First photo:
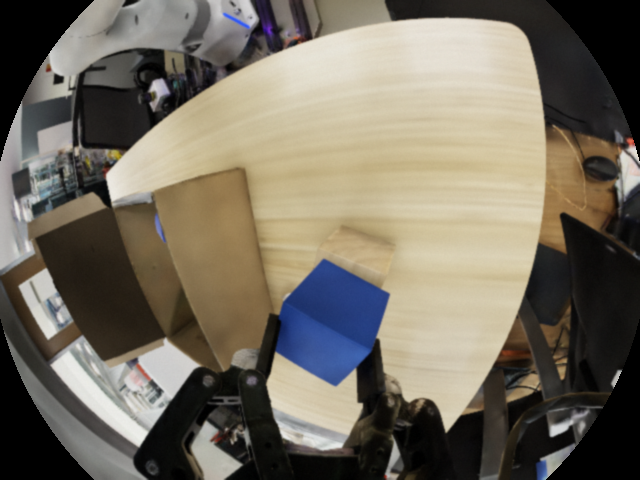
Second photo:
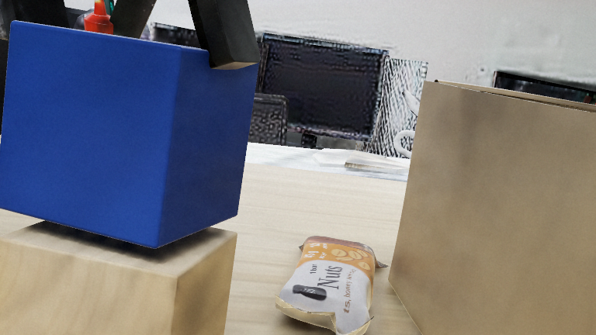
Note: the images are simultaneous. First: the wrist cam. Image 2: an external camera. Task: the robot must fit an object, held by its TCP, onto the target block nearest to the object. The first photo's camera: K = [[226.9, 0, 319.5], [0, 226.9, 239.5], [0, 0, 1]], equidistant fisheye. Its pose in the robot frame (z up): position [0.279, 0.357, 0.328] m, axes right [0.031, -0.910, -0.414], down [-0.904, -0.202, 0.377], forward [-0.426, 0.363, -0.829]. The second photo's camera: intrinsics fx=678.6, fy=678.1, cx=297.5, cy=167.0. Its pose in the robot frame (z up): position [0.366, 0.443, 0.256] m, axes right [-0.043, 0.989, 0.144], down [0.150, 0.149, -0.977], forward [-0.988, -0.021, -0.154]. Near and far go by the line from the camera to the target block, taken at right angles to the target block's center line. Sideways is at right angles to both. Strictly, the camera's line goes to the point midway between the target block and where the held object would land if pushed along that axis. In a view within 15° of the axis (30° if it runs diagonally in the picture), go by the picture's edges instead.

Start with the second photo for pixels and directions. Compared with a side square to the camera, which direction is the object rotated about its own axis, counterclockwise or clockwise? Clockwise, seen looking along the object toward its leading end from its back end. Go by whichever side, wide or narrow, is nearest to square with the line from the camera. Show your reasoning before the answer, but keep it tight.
Across its leading end, its midline runs from (54, 195) to (202, 231)
Square to the camera, that would run from (34, 204) to (211, 220)
So it's rolled about 32° clockwise
So: clockwise
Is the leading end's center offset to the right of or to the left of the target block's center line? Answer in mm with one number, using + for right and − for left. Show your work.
Leading end at (125, 212), target block at (128, 233)
Gap along the axis ≈ 4.5 mm
Pushed straight on, it lands at (124, 227)
Its miss has a component of 5.6 px left
Scale that way ≈ 3.51 px/mm
Offset = 5.6 / 3.51 = 1.6 mm
So: -1.6
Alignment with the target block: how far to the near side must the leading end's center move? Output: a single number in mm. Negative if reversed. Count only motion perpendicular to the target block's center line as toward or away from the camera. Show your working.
The second photo: leading end at (125, 212), target block at (128, 233)
The first photo: leading end at (343, 300), target block at (342, 289)
Let g be the gap along the axis, d the offset away from the second photo's camera, and s the offset to the right in the second photo
s ≈ -1.6 mm
In the second photo it looks 6.2 mm out along the axis: 0.96 g + 0.28 d = 6.2
In the first photo it looks 5.0 mm across the axis (right is positive): 0.57 d - 0.82 s = 5.0
Solving: g = 4.6 mm, d = 6.5 mm
So: 6.5
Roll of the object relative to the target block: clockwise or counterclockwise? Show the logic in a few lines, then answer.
Across its leading end, its midline runs from (54, 195) to (202, 231)
Matched to the target block, that would run from (48, 196) to (206, 229)
So it's rolled about 7° clockwise
So: clockwise
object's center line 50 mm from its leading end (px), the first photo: (313, 350)
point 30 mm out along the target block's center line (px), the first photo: (326, 315)
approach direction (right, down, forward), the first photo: [0.41, -0.38, 0.83]
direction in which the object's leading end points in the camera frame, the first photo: [0.42, -0.38, 0.83]
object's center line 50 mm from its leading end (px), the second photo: (145, 43)
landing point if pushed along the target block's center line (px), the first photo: (345, 297)
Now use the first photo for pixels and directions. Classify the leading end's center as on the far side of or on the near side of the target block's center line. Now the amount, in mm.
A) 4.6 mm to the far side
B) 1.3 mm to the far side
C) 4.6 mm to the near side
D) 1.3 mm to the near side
A
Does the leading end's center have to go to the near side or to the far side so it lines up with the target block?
near side
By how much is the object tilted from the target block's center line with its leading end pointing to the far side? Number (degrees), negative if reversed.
0
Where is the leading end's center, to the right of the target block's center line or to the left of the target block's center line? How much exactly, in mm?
right, 4.9 mm
